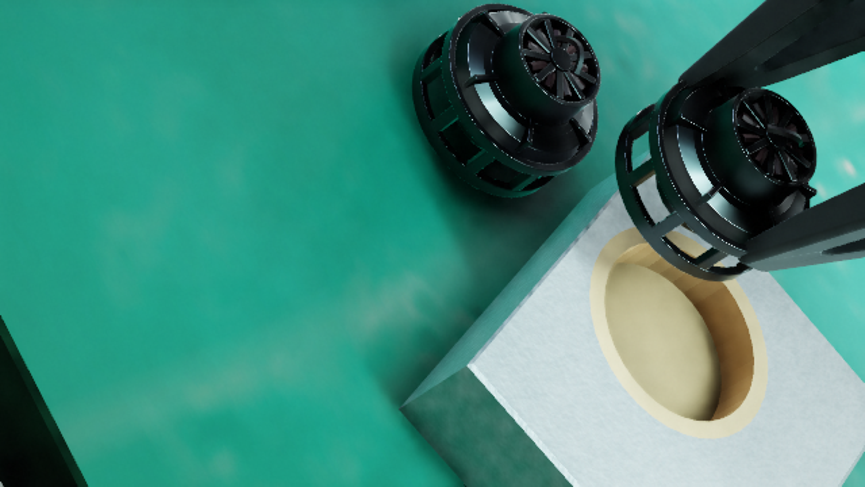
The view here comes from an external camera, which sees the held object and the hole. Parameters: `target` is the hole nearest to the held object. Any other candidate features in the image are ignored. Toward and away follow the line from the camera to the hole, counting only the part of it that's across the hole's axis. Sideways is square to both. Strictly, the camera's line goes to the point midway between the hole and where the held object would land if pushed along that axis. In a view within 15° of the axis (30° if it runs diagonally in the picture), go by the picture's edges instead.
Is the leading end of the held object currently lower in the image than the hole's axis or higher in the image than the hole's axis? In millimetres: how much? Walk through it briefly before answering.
Leading end at [690, 193], hole at [680, 330]
Gap along the axis ≈ 17.1 mm
Pushed straight in, it lands at [636, 229]
Its miss has a component of 109.4 px up in the image
Scale that way ≈ 4.93 px/mm
Offset = 109.4 / 4.93 = 22.2 mm
Final answer: Higher, 22.2 mm
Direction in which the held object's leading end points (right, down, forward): [-0.57, 0.41, 0.71]
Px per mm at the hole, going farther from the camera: 3.3
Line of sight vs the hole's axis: 48°
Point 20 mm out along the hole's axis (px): [745, 291]
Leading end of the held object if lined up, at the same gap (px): [735, 297]
